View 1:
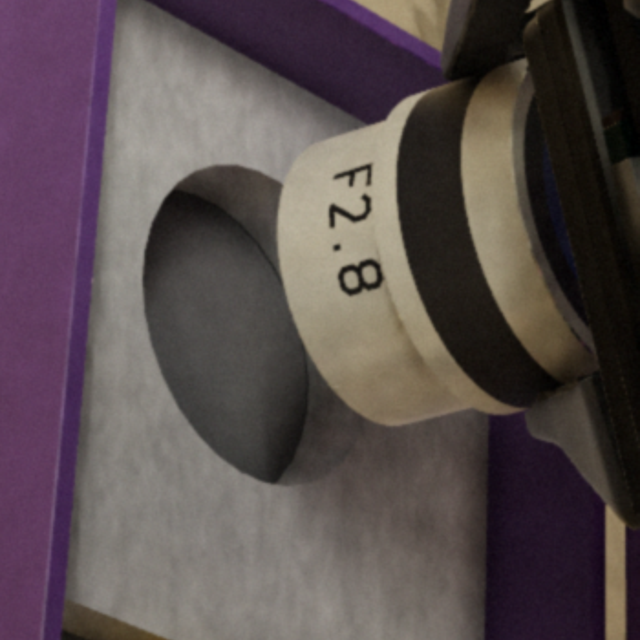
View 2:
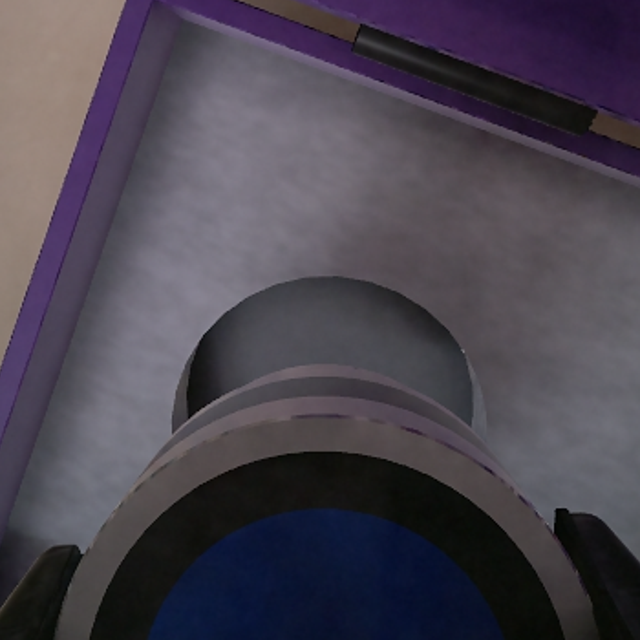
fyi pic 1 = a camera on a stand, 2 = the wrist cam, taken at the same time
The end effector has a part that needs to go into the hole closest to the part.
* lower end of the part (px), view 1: [362, 282]
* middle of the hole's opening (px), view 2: [327, 432]
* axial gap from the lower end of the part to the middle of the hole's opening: 27 mm
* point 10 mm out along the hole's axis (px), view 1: [303, 308]
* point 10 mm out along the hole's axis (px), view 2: [327, 453]
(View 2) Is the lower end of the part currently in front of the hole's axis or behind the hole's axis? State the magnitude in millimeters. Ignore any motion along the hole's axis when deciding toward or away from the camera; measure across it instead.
behind, 4 mm
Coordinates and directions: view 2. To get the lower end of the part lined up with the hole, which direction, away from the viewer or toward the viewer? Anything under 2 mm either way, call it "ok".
toward
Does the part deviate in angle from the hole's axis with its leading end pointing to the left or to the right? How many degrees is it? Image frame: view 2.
left, 1 deg
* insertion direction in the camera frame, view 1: [-0.65, 0.29, 0.70]
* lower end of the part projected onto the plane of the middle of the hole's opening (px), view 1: [243, 322]
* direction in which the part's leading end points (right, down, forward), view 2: [0.04, 0.03, 1.00]
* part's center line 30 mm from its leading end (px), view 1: [516, 237]
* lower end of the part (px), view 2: [325, 527]
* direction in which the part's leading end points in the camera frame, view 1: [-0.74, 0.27, 0.61]
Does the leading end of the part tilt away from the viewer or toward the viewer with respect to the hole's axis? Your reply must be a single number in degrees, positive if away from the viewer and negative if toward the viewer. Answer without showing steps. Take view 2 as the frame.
7
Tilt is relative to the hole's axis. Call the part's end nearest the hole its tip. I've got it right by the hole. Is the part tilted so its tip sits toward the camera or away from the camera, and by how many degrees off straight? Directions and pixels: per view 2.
Tip away from the camera, 7°
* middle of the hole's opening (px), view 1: [260, 322]
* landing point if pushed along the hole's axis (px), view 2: [327, 455]
